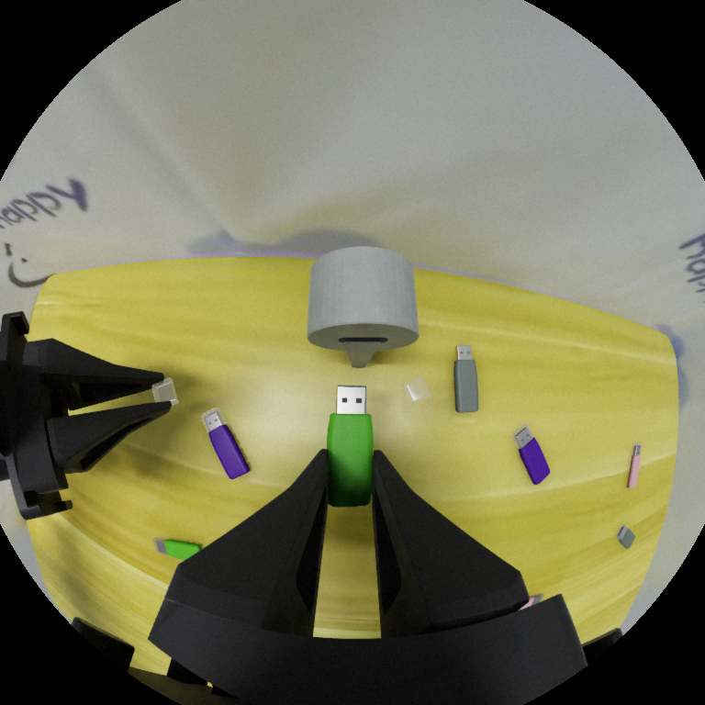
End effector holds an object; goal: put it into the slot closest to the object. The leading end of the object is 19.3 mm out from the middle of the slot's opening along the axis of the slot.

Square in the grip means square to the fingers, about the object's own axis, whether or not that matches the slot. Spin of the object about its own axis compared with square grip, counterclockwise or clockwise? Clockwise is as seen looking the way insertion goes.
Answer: Clockwise
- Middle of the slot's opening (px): (363, 340)
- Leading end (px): (351, 385)
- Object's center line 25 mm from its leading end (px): (349, 446)
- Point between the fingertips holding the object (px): (350, 461)
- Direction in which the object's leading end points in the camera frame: [0.02, -0.98, 0.21]
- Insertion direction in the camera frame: [0.00, -0.98, 0.20]
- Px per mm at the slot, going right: 2.4
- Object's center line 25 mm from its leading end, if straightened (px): (351, 446)
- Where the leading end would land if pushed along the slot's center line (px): (351, 340)
